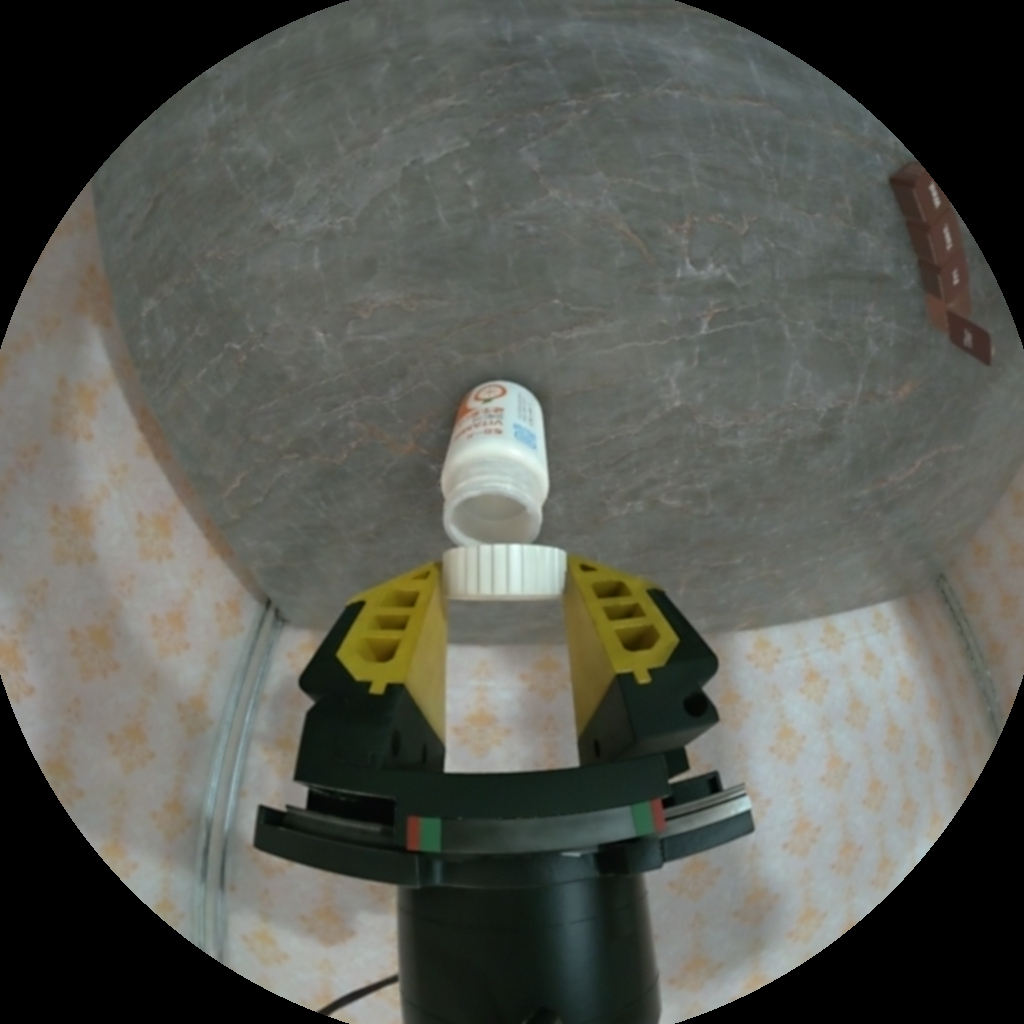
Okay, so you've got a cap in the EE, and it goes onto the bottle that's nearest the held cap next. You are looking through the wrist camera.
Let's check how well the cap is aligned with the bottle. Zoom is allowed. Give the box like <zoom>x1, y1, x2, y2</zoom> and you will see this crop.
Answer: <zoom>390, 430, 610, 650</zoom>
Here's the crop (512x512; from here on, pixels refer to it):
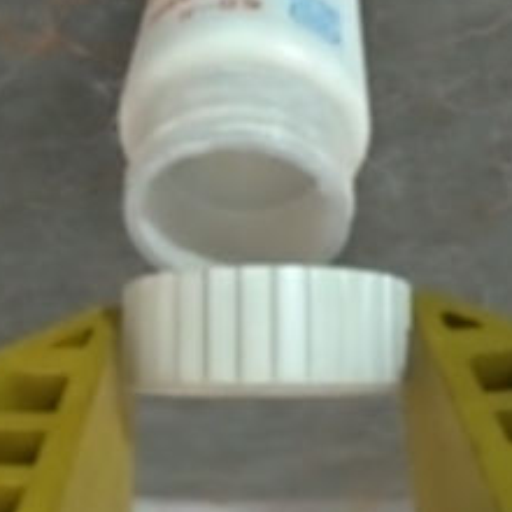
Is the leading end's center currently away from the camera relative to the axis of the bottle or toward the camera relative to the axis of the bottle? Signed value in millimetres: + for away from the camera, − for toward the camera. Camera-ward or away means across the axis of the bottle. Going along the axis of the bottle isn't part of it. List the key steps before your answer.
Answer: Leading end at (267, 291), bottle at (236, 224)
Gap along the axis ≈ 12.7 mm
Pushed straight on, it lands at (268, 227)
Its miss has a component of 2.0 px away from the camera
Scale that way ≈ 4.34 px/mm
Offset = 2.0 / 4.34 = 0.5 mm
Answer: 0.5
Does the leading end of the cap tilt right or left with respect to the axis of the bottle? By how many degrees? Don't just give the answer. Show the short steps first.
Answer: Leading end at (267, 291)
10 mm back along its center line: (267, 359)
If it were straight, that would be at (265, 347)
The difference has a component of 3.0 px right
At about 7.03 px/mm, that's 3.0 / 7.03 = 0.4 mm
Its rear end leans asin(0.4 / 10) = 2° that way, so its leading end points left
Answer: left, 2°
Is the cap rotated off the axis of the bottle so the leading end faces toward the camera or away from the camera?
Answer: toward
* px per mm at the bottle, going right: 6.4
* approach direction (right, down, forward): [0.01, -0.70, 0.71]
